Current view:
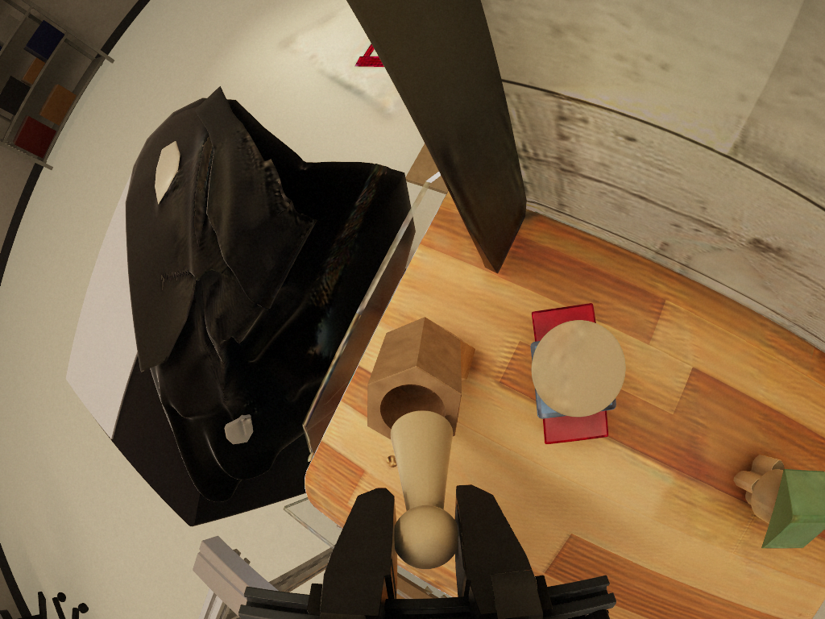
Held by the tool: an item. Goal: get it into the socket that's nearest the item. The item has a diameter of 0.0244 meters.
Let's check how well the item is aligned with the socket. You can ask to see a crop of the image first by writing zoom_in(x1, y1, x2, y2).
zoom_in(330, 300, 630, 600)
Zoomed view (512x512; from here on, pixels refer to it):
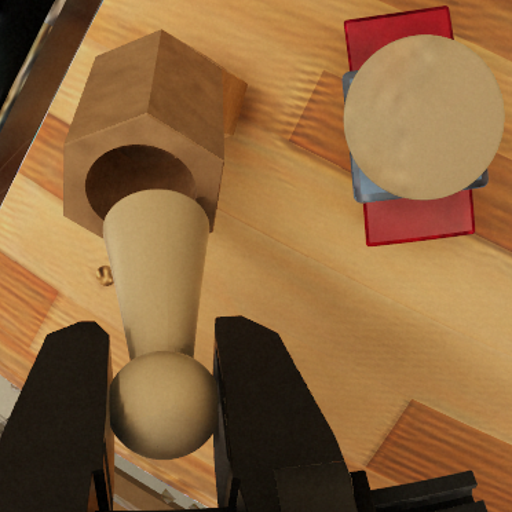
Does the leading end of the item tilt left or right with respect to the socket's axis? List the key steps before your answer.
Leading end at [156, 229]
50 mm back along its center line: [163, 409]
If it were straight, that would be at [134, 405]
The difference has a component of 30.4 px right
At about 5.76 px/mm, that's 30.4 / 5.76 = 5.3 mm
Its rear end leans asin(5.3 / 50) = 6° that way, so its leading end points left
So: Left
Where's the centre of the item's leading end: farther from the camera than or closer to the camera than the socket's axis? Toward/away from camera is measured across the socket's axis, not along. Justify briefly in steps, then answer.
Leading end at [156, 229], socket at [140, 191]
Gap along the axis ≈ 10.3 mm
Pushed straight in, it lands at [159, 202]
Its miss has a component of 8.8 px farther from the camera
Scale that way ≈ 3.28 px/mm
Offset = 8.8 / 3.28 = 2.7 mm
So: Farther
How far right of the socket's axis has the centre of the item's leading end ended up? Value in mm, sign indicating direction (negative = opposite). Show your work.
Leading end at [156, 229], socket at [140, 191]
Gap along the axis ≈ 10.3 mm
Pushed straight in, it lands at [159, 202]
Its miss has a component of 20.3 px right
Scale that way ≈ 4.15 px/mm
Offset = 20.3 / 4.15 = 4.9 mm
So: 4.9
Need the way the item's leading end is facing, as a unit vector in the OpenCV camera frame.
[-0.01, -0.39, 0.92]
